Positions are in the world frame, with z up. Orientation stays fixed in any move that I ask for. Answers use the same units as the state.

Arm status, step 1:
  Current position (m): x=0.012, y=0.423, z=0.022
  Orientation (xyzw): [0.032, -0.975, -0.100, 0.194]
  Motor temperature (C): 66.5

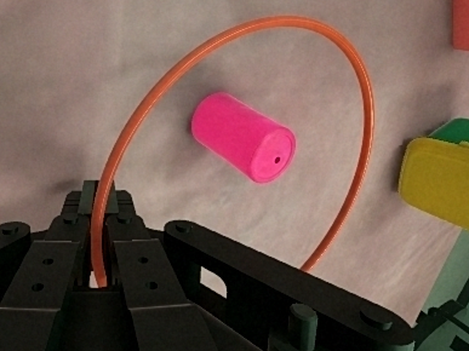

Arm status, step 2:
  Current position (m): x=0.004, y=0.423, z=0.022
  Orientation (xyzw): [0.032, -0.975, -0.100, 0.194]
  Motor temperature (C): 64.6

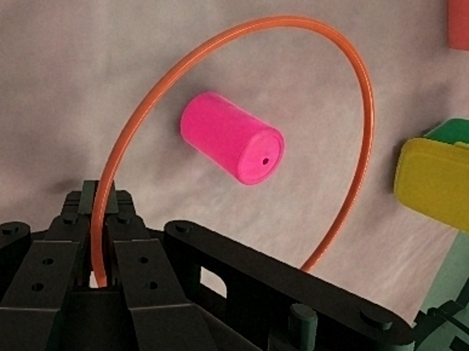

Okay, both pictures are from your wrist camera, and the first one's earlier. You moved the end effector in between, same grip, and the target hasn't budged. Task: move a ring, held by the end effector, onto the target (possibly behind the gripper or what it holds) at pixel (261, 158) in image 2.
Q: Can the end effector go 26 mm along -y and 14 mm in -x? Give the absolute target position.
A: x=-0.010, y=0.397, z=0.022

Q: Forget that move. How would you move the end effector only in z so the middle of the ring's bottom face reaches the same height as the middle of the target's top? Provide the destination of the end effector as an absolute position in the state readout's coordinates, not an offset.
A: x=0.004, y=0.423, z=0.016

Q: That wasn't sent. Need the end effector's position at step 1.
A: x=0.012, y=0.423, z=0.022

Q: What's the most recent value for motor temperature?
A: 64.6 C
